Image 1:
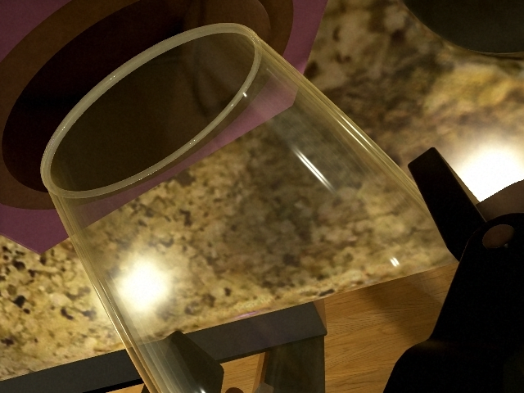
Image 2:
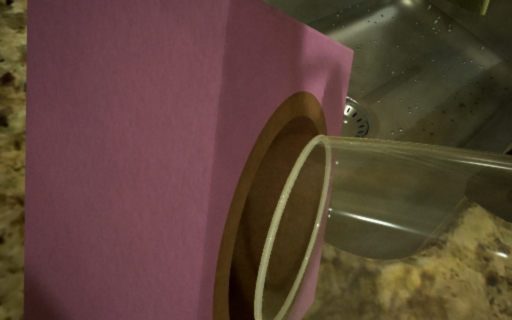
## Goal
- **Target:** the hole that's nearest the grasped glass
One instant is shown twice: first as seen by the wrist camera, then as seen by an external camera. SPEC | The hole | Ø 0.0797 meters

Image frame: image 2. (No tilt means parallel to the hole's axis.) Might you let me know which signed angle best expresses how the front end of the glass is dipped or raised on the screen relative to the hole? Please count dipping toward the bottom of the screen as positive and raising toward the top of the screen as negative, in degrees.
-3°
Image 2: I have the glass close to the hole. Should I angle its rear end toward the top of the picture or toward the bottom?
Top
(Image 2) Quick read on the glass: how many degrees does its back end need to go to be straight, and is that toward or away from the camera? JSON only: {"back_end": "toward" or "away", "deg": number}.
{"back_end": "toward", "deg": 4}
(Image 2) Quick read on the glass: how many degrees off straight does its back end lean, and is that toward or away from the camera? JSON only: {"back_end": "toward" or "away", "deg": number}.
{"back_end": "away", "deg": 4}
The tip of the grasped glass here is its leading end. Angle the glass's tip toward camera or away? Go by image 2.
away
